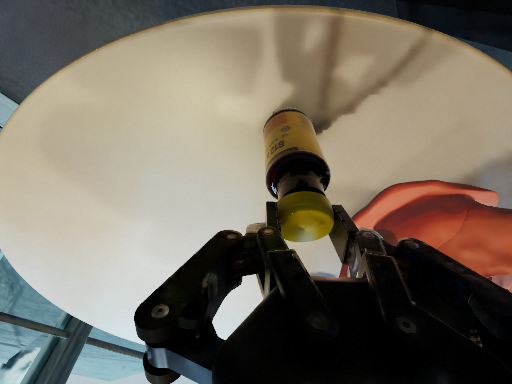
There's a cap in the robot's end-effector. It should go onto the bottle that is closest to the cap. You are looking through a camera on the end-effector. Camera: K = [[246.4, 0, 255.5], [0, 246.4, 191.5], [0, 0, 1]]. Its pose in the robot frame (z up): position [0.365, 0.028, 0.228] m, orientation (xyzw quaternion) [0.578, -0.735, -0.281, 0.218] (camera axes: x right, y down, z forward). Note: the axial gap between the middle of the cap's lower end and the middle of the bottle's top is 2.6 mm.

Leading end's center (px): (301, 210)
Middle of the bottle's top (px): (302, 204)
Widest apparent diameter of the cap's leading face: 59 px
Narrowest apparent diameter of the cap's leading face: 35 px
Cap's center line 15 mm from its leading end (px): (304, 228)
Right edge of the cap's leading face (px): (331, 206)
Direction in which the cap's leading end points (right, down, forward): [0.01, -0.75, 0.66]
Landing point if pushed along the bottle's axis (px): (301, 207)

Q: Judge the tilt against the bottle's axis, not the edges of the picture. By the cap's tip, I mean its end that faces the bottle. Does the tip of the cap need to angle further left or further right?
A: Further left

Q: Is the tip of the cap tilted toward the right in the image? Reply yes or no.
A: yes

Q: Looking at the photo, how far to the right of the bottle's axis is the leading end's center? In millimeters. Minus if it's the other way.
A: -1.5

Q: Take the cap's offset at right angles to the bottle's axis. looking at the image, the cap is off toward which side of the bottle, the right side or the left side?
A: the left side

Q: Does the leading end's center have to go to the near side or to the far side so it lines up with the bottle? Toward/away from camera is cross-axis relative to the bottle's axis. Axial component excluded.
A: Near side

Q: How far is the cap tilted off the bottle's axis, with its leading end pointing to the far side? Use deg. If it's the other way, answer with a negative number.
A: -7

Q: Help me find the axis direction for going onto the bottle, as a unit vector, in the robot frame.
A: [0.00, 0.00, -1.00]

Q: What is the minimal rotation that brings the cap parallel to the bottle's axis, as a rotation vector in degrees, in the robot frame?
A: [2, 7, 0]

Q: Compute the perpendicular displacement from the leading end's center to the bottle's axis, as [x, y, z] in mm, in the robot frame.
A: [3.0, -1.5, 0.0]
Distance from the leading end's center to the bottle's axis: 3.3 mm
